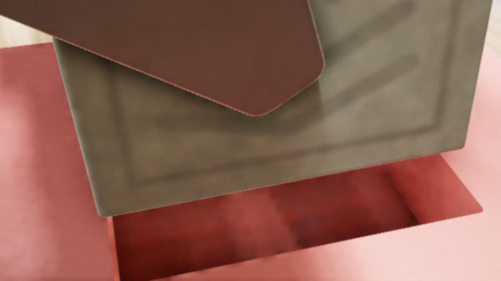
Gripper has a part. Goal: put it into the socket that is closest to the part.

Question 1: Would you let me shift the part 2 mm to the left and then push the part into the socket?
No. That move goes the wrong way. Tilt the part's rear end 5 degrees to the right and 6 degrees toward the viewer, pivoting on its lower end. Move the part 2 mm to the right. Then guide it straight in.
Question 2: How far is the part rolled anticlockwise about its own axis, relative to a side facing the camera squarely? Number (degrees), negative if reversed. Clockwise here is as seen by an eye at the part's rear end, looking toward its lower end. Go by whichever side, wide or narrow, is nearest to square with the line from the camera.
+12
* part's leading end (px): (249,99)
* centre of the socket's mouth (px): (260,132)
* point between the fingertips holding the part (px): (231,11)
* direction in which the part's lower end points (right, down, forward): [0.07, 0.83, 0.55]
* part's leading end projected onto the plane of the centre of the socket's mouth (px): (248,131)
